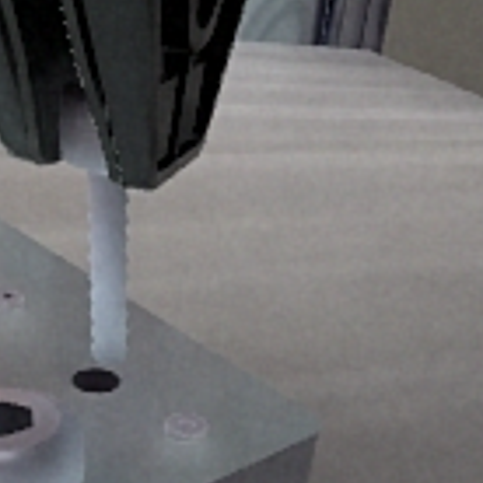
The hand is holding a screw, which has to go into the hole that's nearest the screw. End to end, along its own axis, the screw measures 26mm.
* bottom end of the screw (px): [109, 357]
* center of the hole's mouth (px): [96, 380]
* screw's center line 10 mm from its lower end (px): [108, 263]
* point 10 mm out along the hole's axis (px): [96, 288]
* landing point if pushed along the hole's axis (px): [109, 372]
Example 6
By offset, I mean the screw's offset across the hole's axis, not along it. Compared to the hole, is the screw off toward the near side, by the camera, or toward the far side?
Toward the far side, 1.7 mm.
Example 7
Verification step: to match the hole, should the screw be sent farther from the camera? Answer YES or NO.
NO
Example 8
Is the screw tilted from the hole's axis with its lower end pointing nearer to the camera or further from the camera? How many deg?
nearer, 0.8°
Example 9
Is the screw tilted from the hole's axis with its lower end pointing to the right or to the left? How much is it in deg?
right, 1.0°
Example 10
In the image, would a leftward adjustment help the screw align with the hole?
Yes
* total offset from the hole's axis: 2.1 mm
